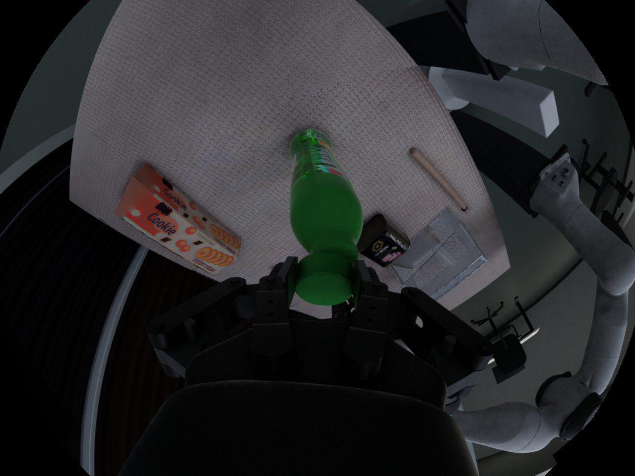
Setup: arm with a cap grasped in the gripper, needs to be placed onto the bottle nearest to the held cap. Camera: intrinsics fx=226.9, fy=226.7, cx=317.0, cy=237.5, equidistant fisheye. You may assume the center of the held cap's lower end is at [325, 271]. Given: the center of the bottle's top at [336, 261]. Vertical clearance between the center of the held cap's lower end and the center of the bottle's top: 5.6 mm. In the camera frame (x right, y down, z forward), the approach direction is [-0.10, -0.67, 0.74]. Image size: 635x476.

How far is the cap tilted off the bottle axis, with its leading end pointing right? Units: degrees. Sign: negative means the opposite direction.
10
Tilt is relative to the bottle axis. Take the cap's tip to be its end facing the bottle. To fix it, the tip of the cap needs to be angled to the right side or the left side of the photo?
It needs to be angled to the left side.
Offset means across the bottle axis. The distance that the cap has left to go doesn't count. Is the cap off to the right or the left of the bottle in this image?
The left
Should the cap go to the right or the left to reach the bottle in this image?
The right
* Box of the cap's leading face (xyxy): [297, 252, 353, 287]
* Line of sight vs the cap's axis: 52 degrees
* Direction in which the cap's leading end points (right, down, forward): [0.08, -0.69, 0.72]
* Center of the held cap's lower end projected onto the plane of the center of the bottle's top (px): [324, 265]
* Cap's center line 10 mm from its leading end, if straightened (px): [326, 282]
